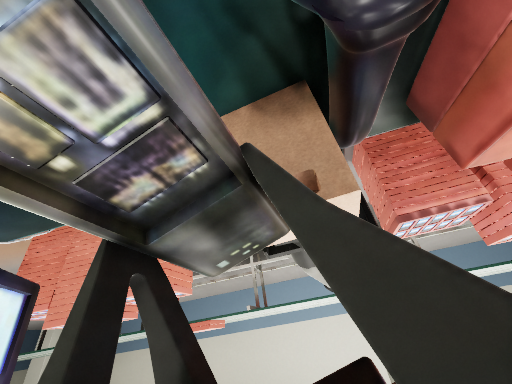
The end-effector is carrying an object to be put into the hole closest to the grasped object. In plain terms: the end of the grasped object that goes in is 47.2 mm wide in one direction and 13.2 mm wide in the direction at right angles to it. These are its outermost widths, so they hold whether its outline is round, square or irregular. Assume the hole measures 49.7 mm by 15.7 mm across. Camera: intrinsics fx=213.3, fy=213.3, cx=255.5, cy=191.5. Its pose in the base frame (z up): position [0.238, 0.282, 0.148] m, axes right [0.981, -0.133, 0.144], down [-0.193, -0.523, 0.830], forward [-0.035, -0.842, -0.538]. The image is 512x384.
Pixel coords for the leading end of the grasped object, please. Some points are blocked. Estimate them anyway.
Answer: [249, 245]

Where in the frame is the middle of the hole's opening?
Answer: [274, 193]

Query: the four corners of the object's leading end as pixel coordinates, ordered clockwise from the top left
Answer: [209, 257], [281, 213], [292, 232], [215, 279]

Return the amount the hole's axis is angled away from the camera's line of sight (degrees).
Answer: 33°

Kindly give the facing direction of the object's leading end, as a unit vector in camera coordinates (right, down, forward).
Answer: [0.39, 0.51, 0.76]

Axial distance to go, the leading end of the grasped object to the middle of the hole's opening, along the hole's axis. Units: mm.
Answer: 3.9 mm

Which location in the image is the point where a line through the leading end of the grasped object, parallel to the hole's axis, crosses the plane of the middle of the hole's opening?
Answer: [252, 247]

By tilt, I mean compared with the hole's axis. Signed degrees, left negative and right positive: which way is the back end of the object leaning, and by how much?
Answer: -2°

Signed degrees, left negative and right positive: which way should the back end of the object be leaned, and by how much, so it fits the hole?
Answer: +2°

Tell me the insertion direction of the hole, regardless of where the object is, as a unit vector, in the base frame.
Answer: [0.23, -0.97, 0.00]

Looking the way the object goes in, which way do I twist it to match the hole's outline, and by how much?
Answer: Clockwise, 16°

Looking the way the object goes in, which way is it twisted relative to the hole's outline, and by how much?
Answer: Counterclockwise, 16°

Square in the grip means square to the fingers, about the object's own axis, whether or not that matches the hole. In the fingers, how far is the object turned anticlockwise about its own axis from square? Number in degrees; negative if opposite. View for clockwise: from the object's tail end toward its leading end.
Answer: 0

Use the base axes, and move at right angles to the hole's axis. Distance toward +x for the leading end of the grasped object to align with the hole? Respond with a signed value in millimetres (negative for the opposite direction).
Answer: +17.1

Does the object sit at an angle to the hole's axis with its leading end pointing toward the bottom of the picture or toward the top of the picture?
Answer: down

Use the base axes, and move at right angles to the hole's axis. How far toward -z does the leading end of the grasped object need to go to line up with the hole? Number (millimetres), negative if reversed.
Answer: +26.9

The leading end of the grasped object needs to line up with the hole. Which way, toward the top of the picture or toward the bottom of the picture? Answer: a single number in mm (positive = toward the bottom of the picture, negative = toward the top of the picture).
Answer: -29.3

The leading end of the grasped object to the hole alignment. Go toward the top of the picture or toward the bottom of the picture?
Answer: up

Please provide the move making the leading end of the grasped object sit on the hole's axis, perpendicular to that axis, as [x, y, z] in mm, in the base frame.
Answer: [17.1, 4.1, -26.9]

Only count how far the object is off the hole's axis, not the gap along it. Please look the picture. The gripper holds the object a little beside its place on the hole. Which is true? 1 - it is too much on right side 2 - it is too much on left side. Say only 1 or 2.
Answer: 2

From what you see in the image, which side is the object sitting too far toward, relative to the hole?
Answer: The left
